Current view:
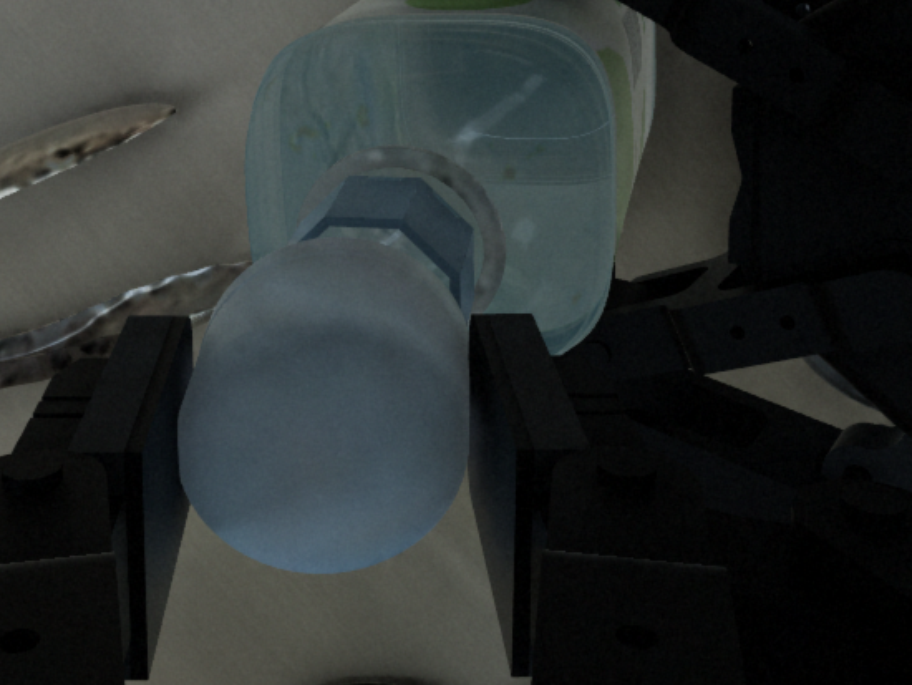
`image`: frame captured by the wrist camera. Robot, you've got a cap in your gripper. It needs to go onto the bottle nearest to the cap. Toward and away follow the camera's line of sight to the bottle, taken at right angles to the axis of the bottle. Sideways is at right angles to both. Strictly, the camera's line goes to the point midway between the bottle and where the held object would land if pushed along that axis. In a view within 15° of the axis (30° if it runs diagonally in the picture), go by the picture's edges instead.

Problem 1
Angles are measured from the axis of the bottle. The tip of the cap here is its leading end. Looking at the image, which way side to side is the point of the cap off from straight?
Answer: Left
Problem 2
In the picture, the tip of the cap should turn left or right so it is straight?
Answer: right
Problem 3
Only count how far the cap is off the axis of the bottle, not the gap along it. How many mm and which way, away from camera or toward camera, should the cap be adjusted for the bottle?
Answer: 3.1 mm away from the camera.
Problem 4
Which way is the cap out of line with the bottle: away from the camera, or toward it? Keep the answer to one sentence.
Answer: It is out of line toward the camera.
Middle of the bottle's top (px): (367, 306)
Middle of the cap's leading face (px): (336, 358)
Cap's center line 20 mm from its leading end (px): (337, 454)
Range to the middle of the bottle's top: 18.6 cm
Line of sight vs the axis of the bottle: 26.9 deg
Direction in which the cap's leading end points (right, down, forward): [-0.01, -0.30, 0.96]
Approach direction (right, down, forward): [0.19, -0.25, 0.95]
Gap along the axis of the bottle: 21.8 mm
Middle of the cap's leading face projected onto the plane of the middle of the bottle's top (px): (369, 284)
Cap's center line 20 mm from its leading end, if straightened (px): (298, 444)
